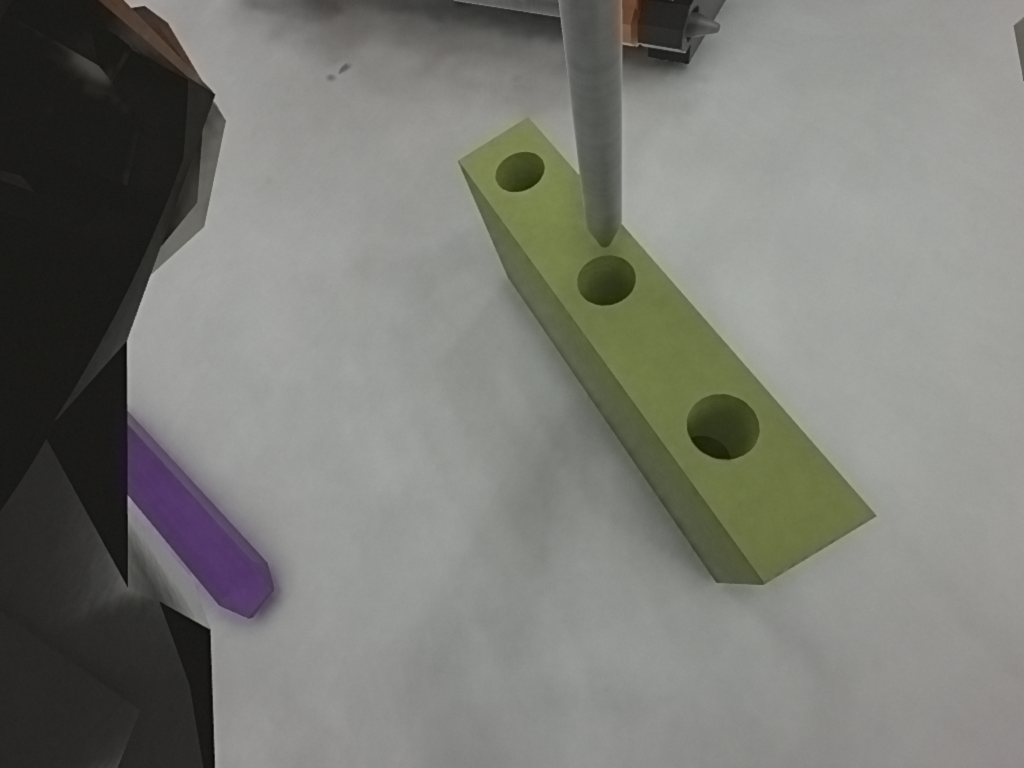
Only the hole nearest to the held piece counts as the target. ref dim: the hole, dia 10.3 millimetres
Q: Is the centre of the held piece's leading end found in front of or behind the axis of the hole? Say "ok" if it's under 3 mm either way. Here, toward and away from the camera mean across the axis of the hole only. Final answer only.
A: Behind
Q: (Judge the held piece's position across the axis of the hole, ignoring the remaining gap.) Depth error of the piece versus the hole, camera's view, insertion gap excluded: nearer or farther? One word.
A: farther
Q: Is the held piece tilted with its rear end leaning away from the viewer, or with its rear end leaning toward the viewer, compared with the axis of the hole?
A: Toward
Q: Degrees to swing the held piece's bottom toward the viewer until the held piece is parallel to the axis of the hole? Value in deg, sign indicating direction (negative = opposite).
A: 5
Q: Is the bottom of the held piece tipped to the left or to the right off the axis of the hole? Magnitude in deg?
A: Left, 1°
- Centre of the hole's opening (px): [606, 280]
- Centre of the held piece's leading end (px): [605, 243]
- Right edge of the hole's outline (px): [635, 275]
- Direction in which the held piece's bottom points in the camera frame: [0.21, 0.26, 0.94]
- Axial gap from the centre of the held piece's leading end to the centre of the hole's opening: 1.6 mm
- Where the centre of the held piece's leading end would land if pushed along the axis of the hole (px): [605, 248]
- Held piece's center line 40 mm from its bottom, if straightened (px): [583, 18]
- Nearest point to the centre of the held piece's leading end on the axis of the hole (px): [605, 275]
